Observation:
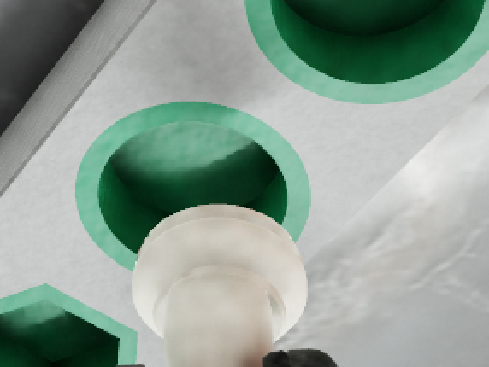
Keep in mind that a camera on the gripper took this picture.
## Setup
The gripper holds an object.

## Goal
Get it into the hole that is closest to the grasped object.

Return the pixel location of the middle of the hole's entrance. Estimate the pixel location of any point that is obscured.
(192, 198)
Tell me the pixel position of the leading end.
(219, 259)
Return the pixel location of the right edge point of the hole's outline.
(287, 202)
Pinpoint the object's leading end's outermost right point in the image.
(301, 262)
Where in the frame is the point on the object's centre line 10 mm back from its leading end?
(219, 334)
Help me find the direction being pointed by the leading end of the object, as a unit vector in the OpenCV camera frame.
[0.04, -0.52, 0.85]
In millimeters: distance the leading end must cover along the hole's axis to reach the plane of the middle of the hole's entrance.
16.6 mm
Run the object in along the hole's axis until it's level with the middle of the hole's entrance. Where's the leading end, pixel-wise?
(220, 162)
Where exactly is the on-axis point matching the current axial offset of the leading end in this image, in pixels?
(187, 297)
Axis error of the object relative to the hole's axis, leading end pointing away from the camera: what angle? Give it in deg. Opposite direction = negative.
-4
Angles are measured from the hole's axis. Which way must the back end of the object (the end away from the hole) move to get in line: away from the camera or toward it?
Toward it
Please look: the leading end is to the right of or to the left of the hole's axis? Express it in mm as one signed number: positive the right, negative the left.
3.3
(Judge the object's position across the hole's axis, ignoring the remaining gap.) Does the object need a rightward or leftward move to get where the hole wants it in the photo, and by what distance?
Leftward, 3.3 mm
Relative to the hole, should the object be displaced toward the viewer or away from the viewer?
Away from the viewer
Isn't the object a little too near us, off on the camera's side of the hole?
Yes
